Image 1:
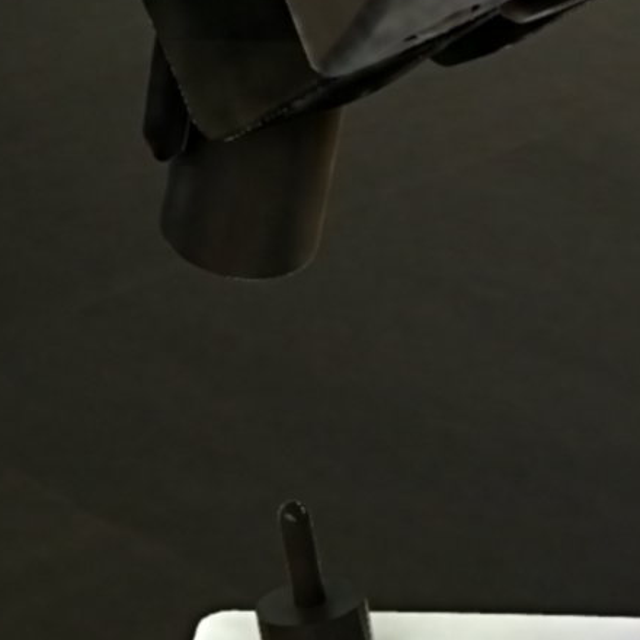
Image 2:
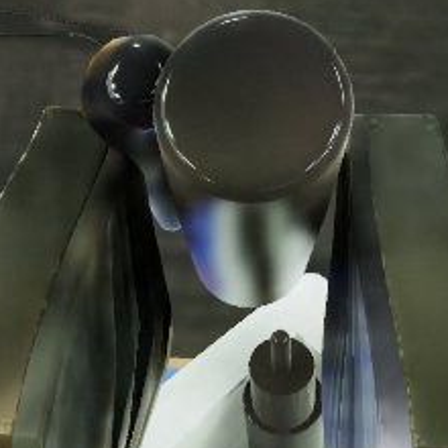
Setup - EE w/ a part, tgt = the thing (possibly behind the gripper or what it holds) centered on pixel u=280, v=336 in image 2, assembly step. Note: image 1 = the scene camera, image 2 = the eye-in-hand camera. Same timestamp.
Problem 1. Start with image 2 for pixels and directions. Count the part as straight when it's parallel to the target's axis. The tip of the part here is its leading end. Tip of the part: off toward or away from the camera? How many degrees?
Away, 13°
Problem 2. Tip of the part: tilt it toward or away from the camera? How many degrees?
Toward, 13°
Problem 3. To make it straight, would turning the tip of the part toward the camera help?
Yes
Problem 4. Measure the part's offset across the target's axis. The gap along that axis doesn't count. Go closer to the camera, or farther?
Closer.
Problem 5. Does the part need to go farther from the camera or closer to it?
Closer to the camera, by 2 mm.
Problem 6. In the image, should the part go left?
No
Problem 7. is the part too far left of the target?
yes
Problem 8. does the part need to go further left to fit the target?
no
